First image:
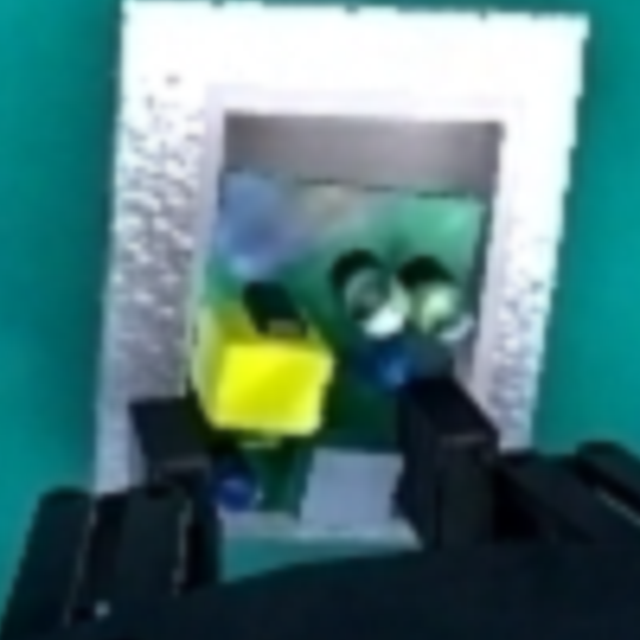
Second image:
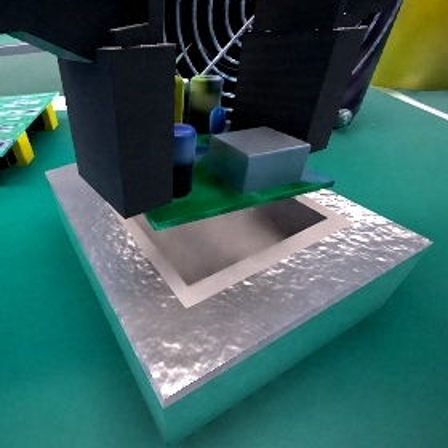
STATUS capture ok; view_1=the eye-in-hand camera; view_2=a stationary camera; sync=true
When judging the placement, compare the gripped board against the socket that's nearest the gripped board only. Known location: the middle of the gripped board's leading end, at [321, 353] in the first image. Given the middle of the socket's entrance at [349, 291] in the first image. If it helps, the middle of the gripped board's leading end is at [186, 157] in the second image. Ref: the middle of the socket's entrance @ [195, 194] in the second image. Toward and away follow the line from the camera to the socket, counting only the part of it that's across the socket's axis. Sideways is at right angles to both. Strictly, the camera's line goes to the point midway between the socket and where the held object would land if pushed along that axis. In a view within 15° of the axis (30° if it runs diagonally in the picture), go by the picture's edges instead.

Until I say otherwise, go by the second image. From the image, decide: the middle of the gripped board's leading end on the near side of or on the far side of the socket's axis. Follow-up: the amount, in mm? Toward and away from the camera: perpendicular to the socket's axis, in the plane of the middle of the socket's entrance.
Near side, 6.2 mm

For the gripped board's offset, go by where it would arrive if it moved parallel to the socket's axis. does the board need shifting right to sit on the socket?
yes

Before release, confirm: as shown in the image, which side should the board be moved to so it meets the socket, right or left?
Right

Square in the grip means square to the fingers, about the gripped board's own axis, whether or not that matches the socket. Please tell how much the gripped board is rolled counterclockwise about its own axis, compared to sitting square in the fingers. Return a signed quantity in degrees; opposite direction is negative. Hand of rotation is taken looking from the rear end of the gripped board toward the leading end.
-10.1

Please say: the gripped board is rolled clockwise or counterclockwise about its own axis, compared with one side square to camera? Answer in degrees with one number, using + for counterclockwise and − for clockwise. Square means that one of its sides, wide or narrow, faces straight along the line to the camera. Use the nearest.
29.2

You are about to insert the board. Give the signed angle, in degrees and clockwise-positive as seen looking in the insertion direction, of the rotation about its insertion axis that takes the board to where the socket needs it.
-6.0°

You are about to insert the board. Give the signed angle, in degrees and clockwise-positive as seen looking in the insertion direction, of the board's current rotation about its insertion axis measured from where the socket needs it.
+6.0°

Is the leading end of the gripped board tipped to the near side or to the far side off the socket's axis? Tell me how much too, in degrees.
Near side, 4.8°

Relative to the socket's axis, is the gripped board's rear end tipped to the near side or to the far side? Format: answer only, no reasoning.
Far side

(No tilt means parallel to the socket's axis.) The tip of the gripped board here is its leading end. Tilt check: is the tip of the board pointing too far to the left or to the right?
left

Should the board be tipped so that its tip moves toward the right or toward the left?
Its tip should move toward the right.
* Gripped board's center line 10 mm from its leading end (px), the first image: [339, 382]
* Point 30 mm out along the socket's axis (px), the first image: [386, 379]
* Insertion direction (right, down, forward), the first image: [0.01, -0.20, 0.98]
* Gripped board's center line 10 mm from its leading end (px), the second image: [189, 112]
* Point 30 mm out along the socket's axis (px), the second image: [200, 76]
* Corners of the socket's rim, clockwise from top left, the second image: [98, 177], [199, 144], [328, 218], [187, 286]
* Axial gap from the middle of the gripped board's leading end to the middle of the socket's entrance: 14.3 mm
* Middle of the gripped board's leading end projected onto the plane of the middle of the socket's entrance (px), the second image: [185, 207]
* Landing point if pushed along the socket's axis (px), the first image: [307, 312]
